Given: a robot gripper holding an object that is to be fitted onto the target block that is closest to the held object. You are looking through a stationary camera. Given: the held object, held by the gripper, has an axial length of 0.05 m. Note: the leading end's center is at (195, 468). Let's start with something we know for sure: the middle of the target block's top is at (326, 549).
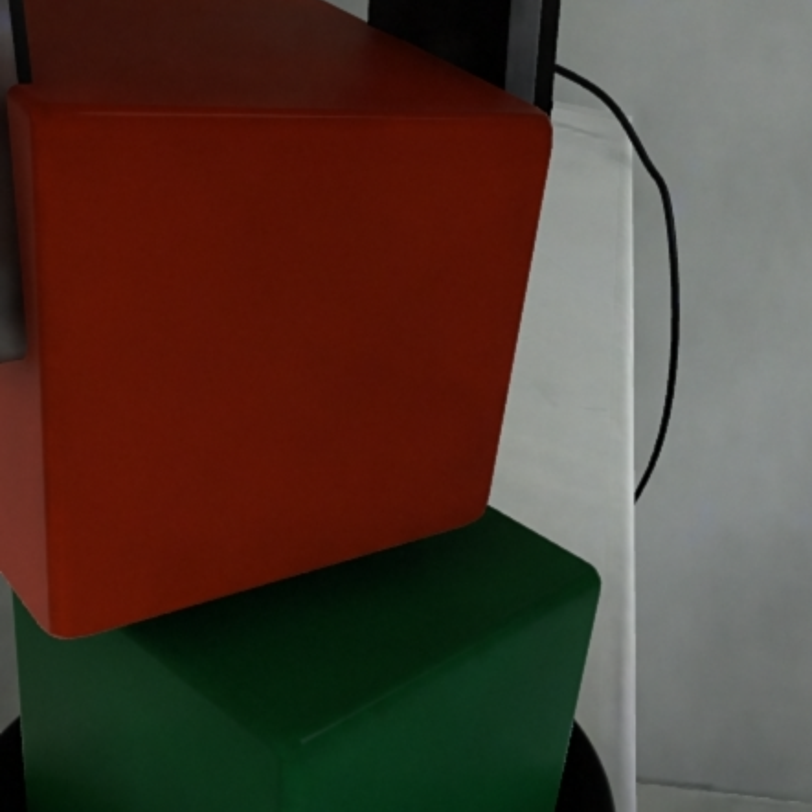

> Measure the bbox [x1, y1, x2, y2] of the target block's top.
[0, 418, 611, 751]
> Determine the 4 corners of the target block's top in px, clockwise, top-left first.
(0, 526), (350, 418), (611, 569), (289, 751)
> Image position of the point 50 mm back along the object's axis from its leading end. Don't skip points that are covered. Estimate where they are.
(209, 33)
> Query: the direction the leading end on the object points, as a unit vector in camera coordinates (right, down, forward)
[-0.23, 0.85, 0.47]
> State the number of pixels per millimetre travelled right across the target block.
8.7
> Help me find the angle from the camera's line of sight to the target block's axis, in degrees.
57°
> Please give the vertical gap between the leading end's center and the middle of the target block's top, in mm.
7 mm
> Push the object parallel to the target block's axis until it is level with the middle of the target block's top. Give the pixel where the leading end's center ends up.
(194, 517)
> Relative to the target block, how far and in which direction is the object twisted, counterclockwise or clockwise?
It's twisted 9° clockwise.
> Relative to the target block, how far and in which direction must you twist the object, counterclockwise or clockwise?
Twist it 9° counterclockwise.
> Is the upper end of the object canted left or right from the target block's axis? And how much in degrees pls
right, 1°
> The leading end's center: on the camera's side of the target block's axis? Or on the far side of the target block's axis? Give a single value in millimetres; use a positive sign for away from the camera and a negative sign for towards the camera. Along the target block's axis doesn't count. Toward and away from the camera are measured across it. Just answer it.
+7
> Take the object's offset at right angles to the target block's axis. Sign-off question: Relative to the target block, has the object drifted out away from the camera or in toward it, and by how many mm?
Out away from the camera, 7 mm
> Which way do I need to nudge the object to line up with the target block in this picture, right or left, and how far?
Right, 15 mm
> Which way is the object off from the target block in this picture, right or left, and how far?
Left, 15 mm
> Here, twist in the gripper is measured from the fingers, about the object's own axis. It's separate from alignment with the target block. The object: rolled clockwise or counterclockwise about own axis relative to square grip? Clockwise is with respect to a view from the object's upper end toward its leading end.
clockwise
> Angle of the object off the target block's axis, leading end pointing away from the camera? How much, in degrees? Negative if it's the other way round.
+2
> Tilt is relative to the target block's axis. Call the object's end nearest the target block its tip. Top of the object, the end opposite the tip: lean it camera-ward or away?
Away
